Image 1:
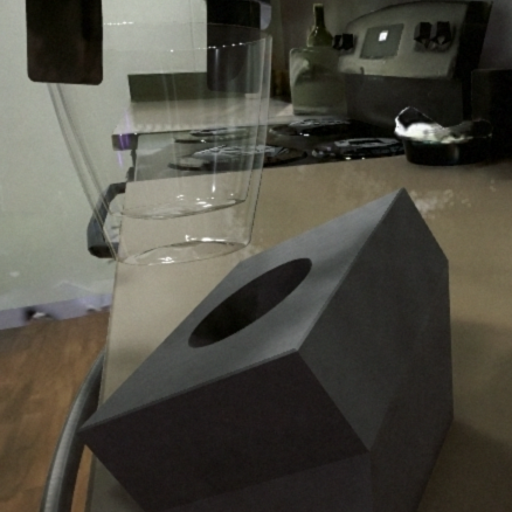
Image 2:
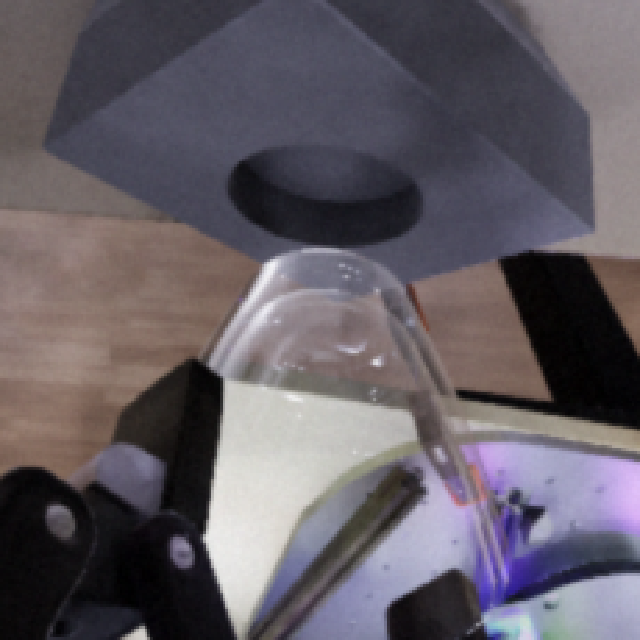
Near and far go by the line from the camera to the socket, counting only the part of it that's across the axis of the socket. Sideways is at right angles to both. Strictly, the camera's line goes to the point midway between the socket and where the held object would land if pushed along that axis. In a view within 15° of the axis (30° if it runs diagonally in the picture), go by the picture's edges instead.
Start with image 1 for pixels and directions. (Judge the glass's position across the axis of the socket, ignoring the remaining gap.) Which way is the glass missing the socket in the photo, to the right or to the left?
It's missing it to the left.
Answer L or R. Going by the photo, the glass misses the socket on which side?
L
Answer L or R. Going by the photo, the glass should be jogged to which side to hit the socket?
R
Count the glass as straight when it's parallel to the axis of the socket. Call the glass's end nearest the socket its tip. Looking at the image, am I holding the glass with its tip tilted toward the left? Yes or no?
Yes
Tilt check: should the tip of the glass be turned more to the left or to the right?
right
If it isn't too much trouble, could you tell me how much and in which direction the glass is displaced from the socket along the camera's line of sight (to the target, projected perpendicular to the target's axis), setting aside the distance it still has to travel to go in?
3.1 mm toward the camera
